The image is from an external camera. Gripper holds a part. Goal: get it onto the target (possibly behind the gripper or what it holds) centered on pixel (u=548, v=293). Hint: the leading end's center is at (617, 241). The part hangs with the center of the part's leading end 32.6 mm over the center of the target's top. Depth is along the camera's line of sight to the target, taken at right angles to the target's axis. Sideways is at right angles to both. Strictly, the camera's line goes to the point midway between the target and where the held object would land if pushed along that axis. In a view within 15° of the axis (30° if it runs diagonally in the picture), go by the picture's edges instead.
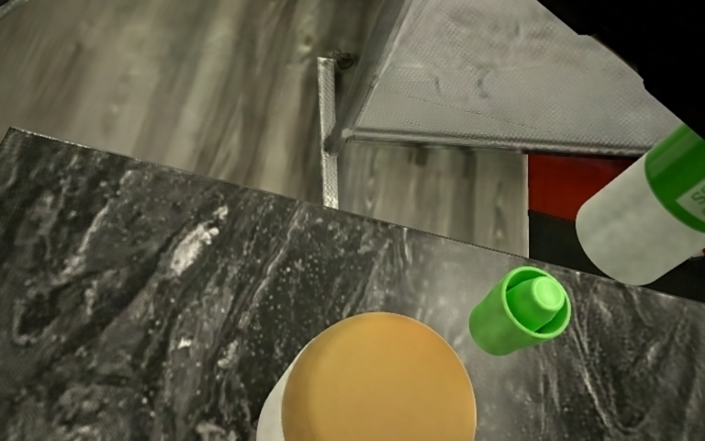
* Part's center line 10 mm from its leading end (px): (655, 213)
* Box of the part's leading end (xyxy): [573, 199, 661, 286]
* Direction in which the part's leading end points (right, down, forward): [-0.28, 0.50, 0.82]
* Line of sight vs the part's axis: 50 degrees
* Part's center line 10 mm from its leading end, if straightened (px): (655, 216)
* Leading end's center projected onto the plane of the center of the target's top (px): (528, 300)
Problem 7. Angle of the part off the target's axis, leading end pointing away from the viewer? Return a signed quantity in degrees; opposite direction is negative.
-3
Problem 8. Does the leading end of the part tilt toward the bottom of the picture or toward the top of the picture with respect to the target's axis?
Down
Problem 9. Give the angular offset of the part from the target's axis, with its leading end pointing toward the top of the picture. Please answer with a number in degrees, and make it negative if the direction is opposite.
-2
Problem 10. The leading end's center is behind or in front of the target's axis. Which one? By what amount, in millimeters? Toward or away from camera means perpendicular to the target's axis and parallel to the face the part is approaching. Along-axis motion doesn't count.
In front, 6 mm
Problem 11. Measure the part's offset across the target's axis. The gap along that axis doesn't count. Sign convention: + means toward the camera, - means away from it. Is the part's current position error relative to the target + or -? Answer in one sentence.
The error is +.
